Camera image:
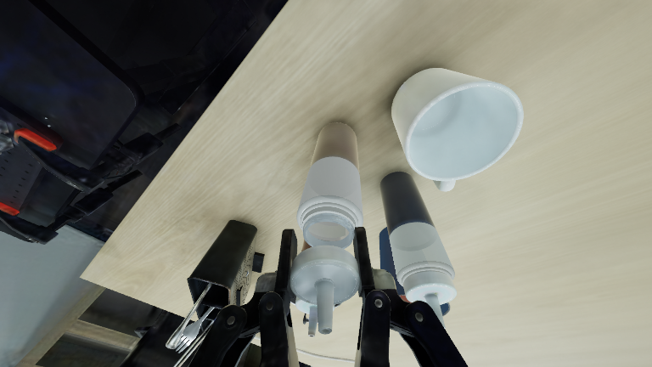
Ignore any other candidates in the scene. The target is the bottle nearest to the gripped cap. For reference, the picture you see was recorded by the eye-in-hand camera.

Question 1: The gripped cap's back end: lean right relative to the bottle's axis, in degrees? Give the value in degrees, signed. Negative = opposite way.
5
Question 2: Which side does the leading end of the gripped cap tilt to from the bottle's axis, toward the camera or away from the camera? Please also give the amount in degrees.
Away, 10 degrees
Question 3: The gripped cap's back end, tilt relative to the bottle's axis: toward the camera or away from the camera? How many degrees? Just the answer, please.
Toward, 10 degrees
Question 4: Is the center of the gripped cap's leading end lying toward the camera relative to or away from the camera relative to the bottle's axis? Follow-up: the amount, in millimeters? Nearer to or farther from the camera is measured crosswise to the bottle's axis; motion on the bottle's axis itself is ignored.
Away, 4.1 mm
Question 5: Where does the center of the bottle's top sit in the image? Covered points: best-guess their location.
x=328, y=237
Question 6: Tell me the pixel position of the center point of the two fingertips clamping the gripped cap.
x=324, y=231
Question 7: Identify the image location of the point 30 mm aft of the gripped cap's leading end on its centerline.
x=325, y=322
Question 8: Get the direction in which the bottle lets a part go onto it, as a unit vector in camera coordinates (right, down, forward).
[0.08, -0.61, 0.79]
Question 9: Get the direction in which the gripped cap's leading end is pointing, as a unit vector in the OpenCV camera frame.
[-0.01, -0.47, 0.88]
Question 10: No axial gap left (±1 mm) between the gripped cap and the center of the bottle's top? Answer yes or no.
No
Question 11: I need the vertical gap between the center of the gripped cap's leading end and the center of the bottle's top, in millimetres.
20.6 mm
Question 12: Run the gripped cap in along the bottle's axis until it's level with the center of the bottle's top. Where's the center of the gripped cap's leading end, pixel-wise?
x=327, y=240
